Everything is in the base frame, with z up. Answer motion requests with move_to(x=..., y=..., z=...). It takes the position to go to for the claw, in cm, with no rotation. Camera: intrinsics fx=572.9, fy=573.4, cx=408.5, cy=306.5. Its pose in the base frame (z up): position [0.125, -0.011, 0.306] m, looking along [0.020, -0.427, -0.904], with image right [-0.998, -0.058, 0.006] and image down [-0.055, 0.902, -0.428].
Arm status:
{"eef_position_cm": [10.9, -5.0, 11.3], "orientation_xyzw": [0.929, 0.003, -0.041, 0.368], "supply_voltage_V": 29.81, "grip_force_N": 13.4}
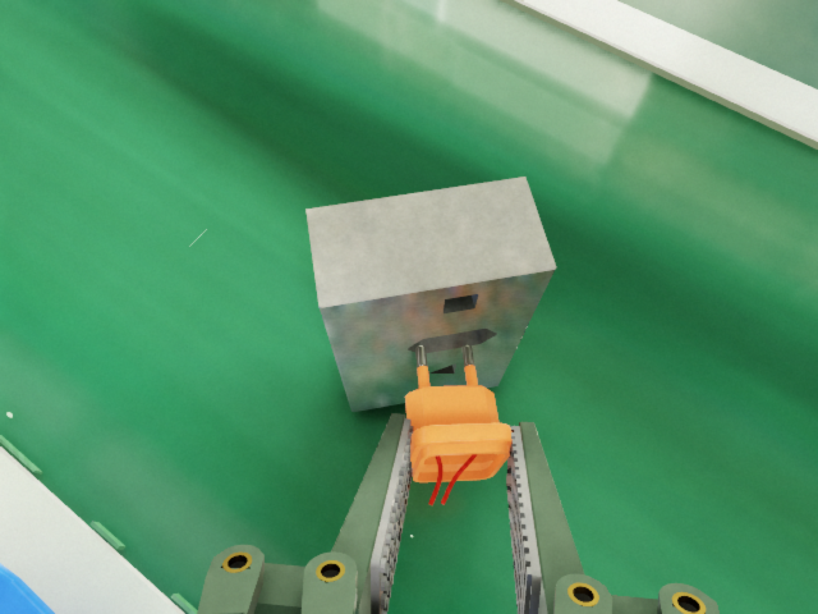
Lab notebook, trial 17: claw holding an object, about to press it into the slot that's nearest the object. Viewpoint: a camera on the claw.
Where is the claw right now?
[10.9, -5.0, 11.3]
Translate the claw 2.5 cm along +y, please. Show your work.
Now at [10.9, -5.0, 11.3]
Move by [0.0, 2.5, 0.0]
x: 10.9 + 0.0 = 10.9
y: -5.0 + 2.5 = -2.5
z: 11.3 + 0.0 = 11.3
Final answer: move_to(x=10.9, y=-2.5, z=11.3)
